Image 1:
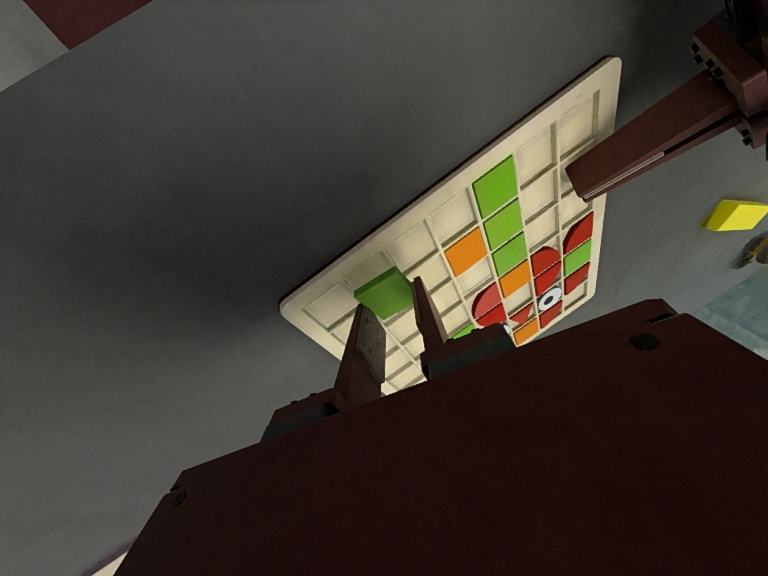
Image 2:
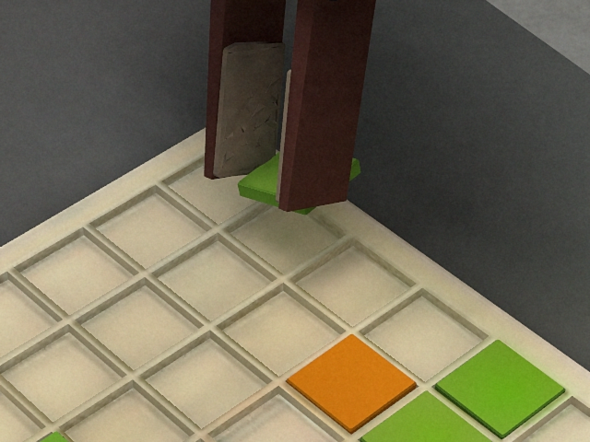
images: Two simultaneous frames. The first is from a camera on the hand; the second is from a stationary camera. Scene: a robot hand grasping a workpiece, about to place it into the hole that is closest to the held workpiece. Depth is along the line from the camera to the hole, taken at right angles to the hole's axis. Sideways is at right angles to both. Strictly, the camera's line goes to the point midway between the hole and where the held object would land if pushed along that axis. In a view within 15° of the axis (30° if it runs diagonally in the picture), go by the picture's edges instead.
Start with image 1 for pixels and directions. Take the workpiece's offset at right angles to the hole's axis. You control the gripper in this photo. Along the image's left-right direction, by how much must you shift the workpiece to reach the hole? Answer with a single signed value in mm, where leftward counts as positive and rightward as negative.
+2.5 mm
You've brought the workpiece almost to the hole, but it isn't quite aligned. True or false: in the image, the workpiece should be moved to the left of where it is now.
True
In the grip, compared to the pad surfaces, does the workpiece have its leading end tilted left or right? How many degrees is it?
Hard to tell from this view: somewhere between 12 degrees left and 16 degrees right. I'd look again from closer, or from another side.
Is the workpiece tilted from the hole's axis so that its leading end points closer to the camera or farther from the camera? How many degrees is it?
0 degrees
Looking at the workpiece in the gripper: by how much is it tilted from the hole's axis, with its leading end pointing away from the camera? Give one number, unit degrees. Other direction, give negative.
0
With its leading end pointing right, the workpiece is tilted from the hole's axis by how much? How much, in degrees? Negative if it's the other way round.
16
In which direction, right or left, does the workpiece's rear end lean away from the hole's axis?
Left
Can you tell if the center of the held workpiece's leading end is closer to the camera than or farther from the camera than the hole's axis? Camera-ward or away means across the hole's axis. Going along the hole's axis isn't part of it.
Closer
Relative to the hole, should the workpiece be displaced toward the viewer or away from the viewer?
Away from the viewer
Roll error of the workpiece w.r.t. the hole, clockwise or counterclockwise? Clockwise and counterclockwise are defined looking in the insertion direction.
Counterclockwise
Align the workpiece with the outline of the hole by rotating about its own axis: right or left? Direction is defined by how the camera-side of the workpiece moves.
Right
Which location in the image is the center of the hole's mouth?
[373, 278]
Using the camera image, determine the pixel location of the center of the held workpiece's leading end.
[388, 292]
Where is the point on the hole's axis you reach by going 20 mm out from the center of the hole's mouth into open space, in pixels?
[387, 299]
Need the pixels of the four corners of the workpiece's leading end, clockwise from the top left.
[353, 291], [395, 265], [421, 292], [382, 314]
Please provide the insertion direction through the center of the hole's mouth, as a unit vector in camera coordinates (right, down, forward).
[-0.39, -0.57, 0.73]
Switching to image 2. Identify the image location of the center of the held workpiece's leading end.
[300, 183]
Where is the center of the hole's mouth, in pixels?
[285, 231]
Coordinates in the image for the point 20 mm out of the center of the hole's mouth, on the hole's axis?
[285, 182]
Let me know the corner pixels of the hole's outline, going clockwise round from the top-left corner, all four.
[223, 228], [288, 188], [348, 233], [282, 275]
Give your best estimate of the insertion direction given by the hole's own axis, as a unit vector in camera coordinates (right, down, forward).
[-0.01, 0.72, 0.69]
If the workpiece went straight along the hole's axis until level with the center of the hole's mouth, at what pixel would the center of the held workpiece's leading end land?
[299, 230]
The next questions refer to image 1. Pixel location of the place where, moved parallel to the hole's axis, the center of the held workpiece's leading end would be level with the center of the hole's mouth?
[374, 272]
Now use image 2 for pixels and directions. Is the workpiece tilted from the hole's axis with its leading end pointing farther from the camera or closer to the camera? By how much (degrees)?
Closer, 12 degrees
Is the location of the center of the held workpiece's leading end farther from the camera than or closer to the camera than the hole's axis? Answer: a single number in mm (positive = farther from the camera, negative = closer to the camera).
0.3
